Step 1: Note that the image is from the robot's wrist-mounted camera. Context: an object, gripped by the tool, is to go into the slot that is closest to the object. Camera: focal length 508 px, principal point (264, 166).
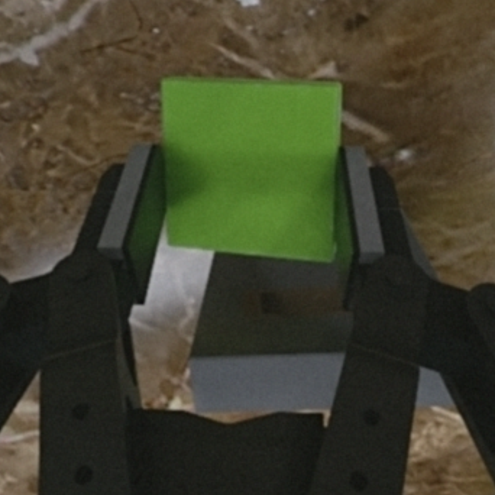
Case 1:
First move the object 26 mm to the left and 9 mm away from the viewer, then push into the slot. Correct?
No. That move goes the wrong way. Tilt the object's back end 4° to the left and 6° toward the viewer, pivoting on its leading end. Turn it 10° anticlockwise, as seen from its back end. Shift the object 26 mm to the right and 9 mm away from the viewer. Then guide it straight in.
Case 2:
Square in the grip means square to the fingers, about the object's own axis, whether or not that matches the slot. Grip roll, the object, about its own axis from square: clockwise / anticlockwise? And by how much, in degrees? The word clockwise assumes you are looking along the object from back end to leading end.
Clockwise, 11°
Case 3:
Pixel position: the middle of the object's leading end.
(250, 248)
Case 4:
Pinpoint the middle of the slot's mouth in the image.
(337, 300)
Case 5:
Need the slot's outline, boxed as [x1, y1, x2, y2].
[258, 286, 422, 314]
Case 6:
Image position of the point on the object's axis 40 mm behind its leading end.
(251, 111)
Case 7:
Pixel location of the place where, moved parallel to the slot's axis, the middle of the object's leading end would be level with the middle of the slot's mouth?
(256, 320)
